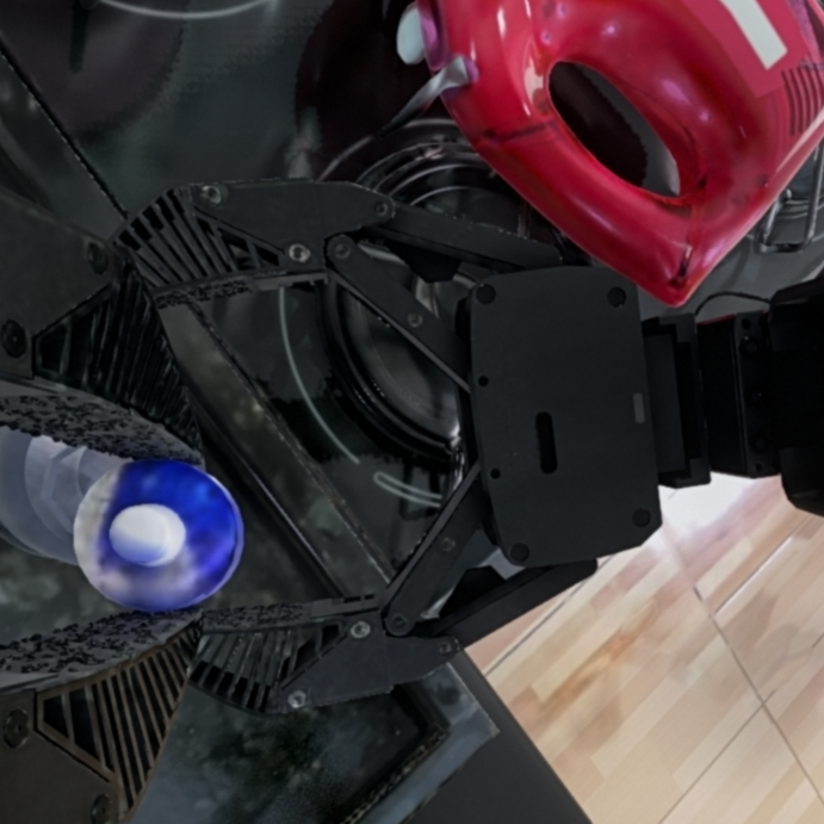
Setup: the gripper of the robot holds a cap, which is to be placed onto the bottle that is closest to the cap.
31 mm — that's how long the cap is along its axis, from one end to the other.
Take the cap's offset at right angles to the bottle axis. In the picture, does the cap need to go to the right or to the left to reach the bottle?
It needs to go to the left.

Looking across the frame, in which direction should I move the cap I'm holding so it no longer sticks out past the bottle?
To the left.

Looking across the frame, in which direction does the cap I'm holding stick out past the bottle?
To the right.

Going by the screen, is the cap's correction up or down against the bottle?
The correction is up on the screen.

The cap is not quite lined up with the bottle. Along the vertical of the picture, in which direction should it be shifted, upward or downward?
Upward

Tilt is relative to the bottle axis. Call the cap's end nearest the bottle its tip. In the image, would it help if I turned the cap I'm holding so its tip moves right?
No

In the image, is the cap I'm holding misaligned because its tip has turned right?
Yes

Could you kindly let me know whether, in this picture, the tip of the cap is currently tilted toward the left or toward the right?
The tip is tilted toward the right.

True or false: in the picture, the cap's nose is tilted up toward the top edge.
False

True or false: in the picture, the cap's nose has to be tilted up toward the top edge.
True
